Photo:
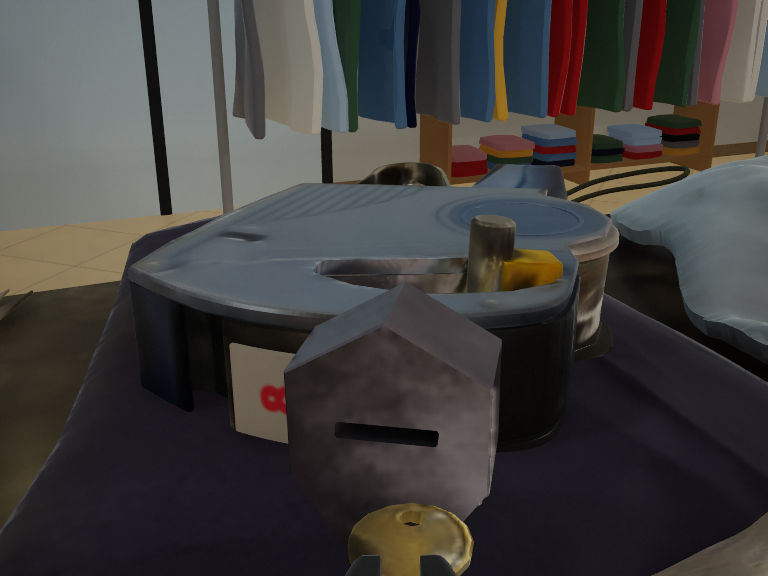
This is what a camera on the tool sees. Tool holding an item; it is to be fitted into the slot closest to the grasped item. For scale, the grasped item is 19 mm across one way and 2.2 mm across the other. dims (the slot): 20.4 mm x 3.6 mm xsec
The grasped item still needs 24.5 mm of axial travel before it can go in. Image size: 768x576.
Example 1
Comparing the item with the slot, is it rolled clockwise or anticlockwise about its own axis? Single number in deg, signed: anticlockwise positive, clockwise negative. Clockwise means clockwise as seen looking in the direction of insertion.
1.5

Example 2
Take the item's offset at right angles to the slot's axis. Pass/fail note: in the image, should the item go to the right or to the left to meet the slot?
To the left

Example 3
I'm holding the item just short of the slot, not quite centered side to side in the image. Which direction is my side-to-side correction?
Leftward.

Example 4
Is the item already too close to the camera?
Yes

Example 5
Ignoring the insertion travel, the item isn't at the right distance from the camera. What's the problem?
It's too close to the camera.

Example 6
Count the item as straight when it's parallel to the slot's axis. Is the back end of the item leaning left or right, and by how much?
Right, 9.0°

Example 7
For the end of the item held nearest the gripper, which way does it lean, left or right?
right
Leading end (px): (409,507)
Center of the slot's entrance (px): (385,434)
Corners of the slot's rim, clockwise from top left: (333,421), (439,431), (438,447), (334,437)
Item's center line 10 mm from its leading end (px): (408,548)
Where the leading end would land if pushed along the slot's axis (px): (432,429)
